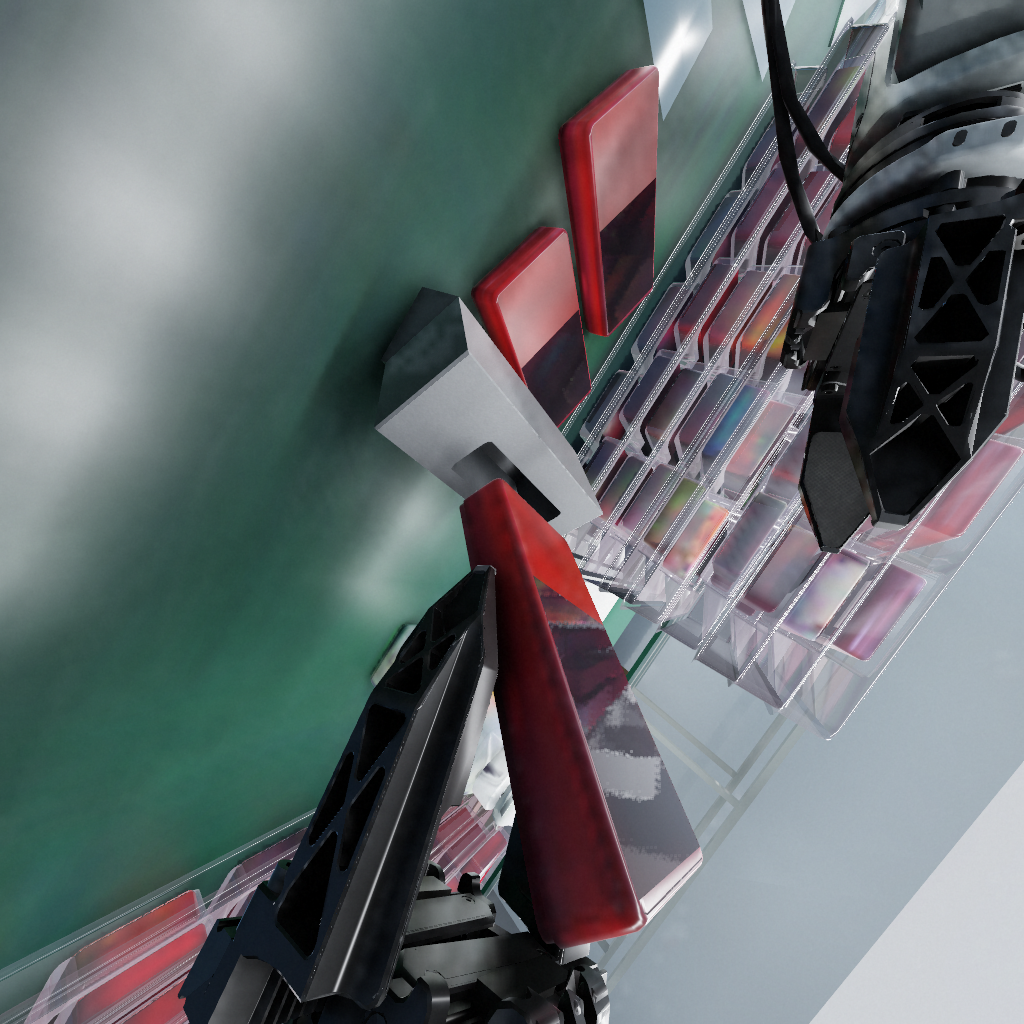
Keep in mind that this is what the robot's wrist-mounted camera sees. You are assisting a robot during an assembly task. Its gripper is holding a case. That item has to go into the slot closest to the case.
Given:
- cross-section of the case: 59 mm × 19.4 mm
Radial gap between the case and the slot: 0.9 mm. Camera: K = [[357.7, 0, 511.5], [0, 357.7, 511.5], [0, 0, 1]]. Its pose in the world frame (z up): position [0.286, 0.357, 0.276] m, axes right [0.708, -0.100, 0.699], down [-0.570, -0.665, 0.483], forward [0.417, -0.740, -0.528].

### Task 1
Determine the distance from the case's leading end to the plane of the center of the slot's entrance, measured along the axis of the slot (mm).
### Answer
18 mm

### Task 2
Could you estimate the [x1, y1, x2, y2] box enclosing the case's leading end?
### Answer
[458, 473, 565, 558]

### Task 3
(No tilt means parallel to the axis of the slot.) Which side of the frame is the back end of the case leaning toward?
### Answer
Right

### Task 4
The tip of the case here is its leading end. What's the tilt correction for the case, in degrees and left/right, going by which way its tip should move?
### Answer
4° right

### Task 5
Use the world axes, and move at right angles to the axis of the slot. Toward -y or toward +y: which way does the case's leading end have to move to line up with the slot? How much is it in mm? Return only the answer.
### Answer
0 mm

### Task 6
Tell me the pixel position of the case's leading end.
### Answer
(518, 521)

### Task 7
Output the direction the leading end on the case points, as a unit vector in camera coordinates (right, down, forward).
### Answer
[-0.23, -0.70, 0.67]

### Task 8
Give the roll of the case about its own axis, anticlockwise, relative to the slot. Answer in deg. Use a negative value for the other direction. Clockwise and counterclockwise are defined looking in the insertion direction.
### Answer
-1

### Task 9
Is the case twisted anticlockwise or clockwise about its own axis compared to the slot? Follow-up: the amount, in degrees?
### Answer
clockwise, 1°

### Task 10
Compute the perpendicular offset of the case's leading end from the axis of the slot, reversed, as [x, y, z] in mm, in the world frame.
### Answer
[0.0, 0.3, 0.0]

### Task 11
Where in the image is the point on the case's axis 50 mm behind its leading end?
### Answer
(553, 629)

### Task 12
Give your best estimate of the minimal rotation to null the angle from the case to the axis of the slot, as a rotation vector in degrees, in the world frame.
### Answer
[0, -4, 0]

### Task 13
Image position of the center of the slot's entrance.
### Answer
(511, 493)

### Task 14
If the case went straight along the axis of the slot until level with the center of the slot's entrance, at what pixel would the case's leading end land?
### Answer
(511, 493)

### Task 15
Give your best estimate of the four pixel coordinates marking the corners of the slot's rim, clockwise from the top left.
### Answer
(449, 467), (489, 439), (562, 513), (528, 533)
